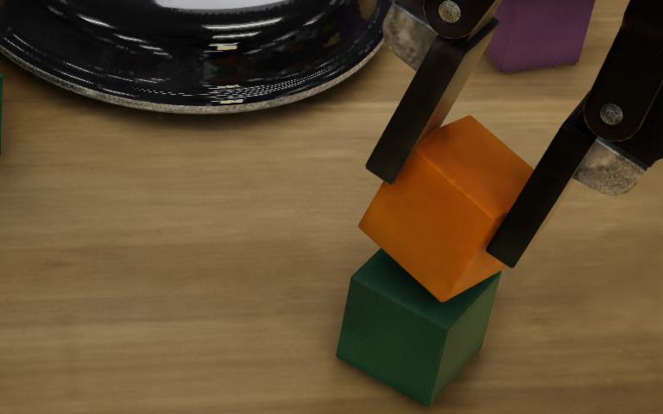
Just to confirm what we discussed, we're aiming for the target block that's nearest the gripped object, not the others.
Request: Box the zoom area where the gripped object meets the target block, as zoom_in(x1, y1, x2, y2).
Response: zoom_in(310, 134, 590, 414)
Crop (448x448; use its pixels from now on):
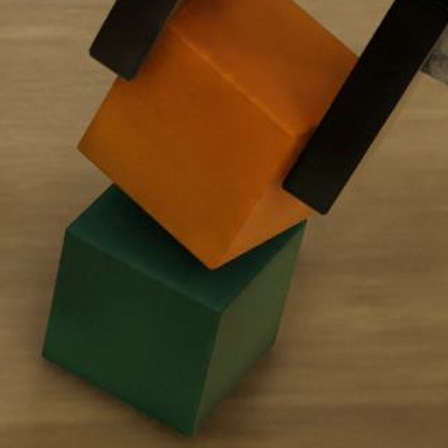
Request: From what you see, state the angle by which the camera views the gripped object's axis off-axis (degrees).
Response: 56.6
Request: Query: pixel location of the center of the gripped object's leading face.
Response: (193, 183)
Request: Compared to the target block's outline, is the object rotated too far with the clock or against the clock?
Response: with
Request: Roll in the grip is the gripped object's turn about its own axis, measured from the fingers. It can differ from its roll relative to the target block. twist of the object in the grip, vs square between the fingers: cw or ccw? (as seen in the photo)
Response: cw
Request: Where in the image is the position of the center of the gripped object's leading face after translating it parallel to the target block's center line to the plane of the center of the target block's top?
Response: (187, 211)
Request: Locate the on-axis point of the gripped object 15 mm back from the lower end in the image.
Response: (241, 105)
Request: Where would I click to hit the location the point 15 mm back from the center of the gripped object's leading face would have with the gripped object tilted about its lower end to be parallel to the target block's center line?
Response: (212, 102)
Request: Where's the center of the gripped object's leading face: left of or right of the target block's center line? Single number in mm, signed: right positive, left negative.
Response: -0.4
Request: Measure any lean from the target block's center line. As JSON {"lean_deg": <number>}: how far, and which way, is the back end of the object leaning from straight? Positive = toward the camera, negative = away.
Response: {"lean_deg": -5.5}
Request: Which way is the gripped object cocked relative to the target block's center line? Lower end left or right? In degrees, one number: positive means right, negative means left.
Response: -15.5
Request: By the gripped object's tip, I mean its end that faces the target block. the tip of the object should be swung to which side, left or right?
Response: right
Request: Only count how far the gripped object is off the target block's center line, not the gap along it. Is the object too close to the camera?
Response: No.
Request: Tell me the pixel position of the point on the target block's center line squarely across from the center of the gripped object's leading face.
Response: (194, 194)
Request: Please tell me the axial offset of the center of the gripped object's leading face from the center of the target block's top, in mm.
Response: 5.3
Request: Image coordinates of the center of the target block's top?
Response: (188, 222)
